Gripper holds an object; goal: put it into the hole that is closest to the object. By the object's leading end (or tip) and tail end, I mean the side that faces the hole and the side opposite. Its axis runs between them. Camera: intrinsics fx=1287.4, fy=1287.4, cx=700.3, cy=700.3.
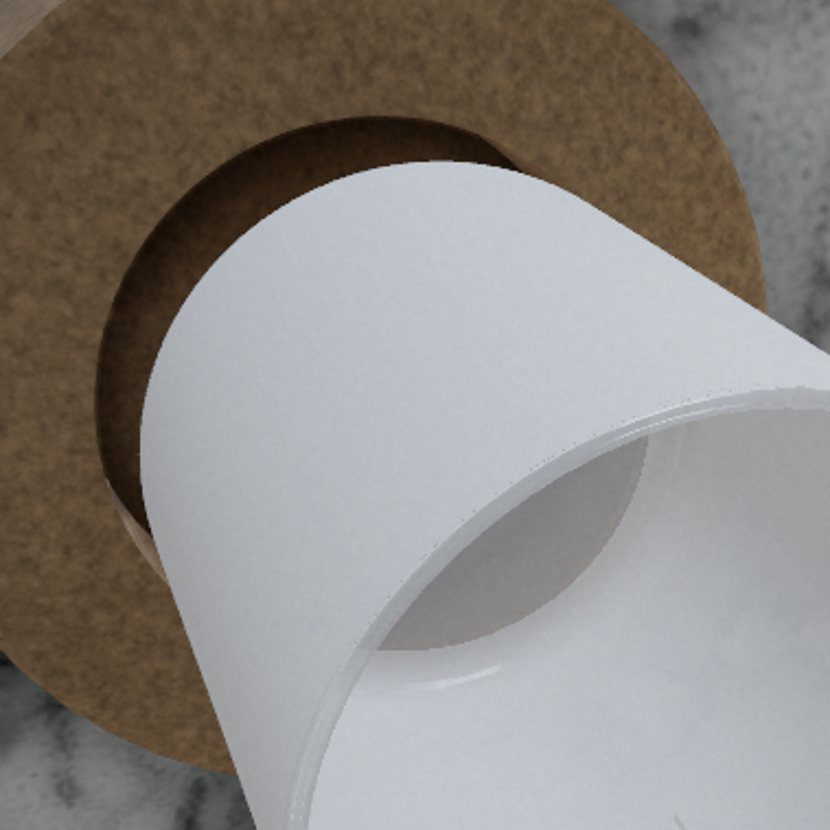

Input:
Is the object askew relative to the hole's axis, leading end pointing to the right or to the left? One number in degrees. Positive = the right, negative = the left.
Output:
+2
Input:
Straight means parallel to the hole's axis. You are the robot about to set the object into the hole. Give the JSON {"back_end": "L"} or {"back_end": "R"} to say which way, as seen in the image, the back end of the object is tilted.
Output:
{"back_end": "L"}
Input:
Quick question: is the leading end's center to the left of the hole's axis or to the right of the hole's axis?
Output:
left
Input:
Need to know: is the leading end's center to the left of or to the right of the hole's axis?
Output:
left
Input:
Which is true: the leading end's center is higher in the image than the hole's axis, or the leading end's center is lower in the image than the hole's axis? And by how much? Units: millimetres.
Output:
higher, 3.2 mm
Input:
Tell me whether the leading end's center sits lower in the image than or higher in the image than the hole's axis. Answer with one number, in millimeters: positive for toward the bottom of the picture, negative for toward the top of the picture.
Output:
-3.2
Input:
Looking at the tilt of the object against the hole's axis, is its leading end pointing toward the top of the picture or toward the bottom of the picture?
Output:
up
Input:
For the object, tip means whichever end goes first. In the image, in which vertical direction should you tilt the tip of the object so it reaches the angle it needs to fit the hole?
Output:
Down
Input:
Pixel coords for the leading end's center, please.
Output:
x=434, y=446
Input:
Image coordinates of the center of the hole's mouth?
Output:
x=400, y=419
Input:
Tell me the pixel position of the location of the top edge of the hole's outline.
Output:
x=358, y=115
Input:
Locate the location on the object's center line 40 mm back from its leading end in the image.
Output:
x=646, y=721
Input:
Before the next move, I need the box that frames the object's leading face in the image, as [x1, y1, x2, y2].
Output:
[141, 162, 677, 676]
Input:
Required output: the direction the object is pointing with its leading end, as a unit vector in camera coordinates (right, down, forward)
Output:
[-0.45, -0.54, 0.71]
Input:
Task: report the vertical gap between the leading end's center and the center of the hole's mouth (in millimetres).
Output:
14.7 mm
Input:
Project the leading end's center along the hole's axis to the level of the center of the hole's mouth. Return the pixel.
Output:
x=379, y=388
